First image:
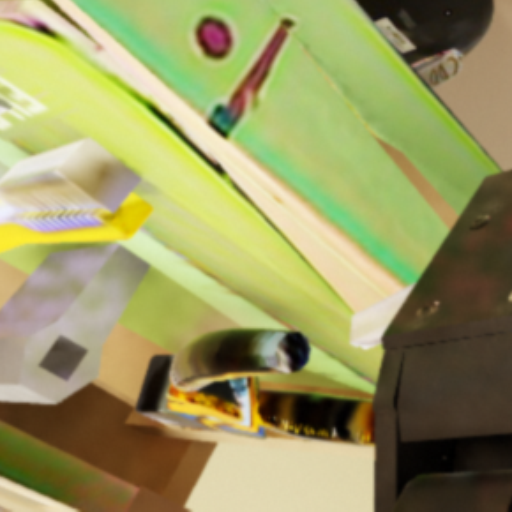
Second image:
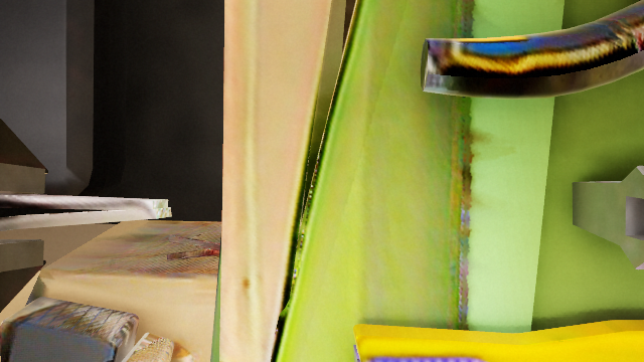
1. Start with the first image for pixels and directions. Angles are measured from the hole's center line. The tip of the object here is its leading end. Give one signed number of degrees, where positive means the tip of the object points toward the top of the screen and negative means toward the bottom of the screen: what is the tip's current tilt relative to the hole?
-19
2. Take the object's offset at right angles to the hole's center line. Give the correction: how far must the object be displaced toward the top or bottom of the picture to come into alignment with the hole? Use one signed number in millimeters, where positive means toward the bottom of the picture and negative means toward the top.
+4 mm
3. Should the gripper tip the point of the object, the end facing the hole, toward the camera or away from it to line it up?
Away from it
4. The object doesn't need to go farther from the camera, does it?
No, it doesn't.
